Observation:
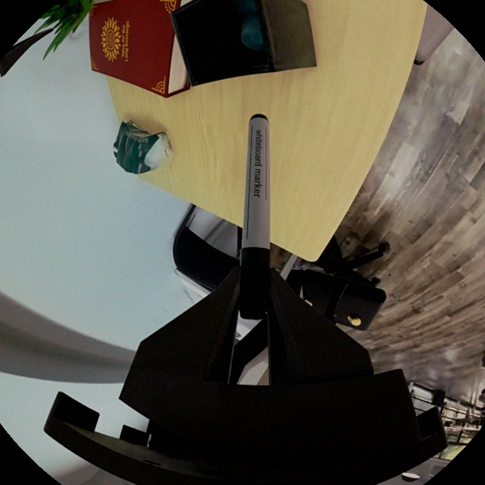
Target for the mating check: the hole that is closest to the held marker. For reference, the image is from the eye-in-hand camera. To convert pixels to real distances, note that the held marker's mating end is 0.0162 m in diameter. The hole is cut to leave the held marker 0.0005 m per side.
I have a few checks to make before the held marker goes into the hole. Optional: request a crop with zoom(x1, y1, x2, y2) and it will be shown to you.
zoom(140, 0, 360, 220)
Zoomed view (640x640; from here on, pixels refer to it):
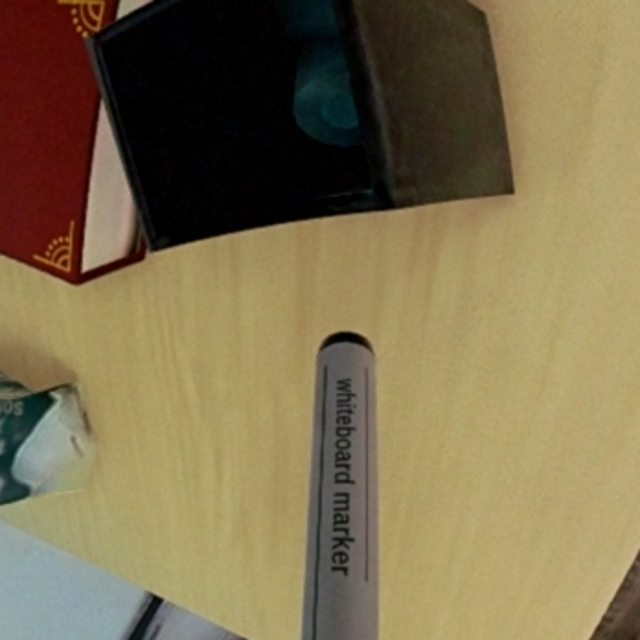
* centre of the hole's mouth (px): (345, 112)
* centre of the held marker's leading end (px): (346, 348)
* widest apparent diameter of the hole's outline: 47 px
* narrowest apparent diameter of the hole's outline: 33 px
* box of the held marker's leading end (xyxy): [319, 328, 373, 366]
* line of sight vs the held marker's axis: 42.7°
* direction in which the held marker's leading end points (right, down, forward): [0.05, -0.97, 0.23]
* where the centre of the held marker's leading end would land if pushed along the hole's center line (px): (345, 105)
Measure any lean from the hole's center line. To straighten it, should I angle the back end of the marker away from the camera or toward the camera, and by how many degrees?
Away from the camera, 14.1 degrees
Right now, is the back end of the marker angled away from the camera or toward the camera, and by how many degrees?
Toward the camera, 14.1 degrees
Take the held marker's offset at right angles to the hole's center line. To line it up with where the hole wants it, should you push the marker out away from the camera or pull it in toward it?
Push out
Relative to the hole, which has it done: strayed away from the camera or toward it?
toward
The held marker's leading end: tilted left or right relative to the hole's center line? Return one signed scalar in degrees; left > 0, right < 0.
-0.2
